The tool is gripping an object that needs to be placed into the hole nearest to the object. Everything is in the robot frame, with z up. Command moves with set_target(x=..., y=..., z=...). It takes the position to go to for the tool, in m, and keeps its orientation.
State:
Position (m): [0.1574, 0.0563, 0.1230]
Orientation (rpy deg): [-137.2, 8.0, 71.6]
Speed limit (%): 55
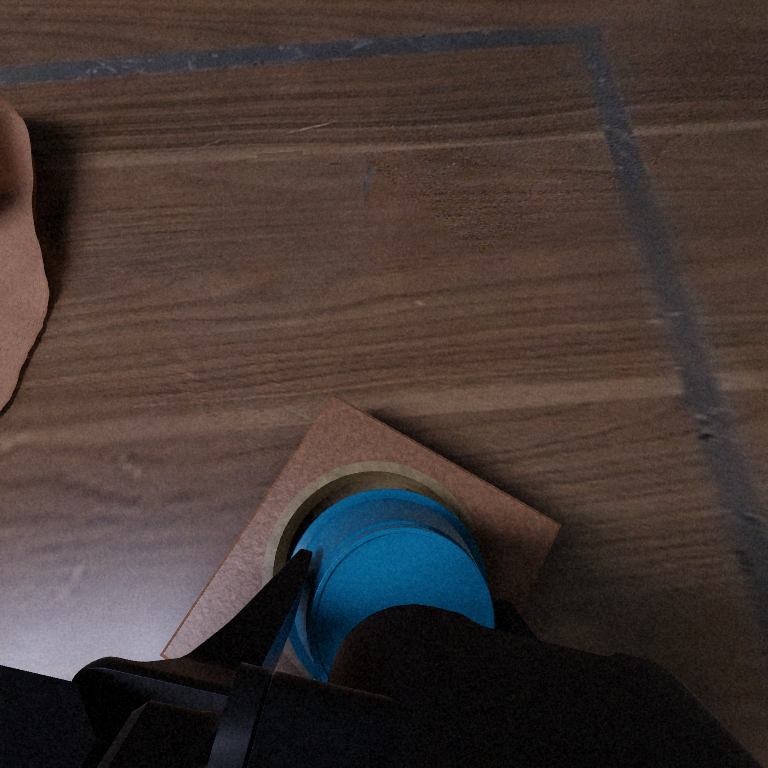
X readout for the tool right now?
0.1574
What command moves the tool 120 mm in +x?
set_target(x=0.2774, y=0.0563, z=0.1230)
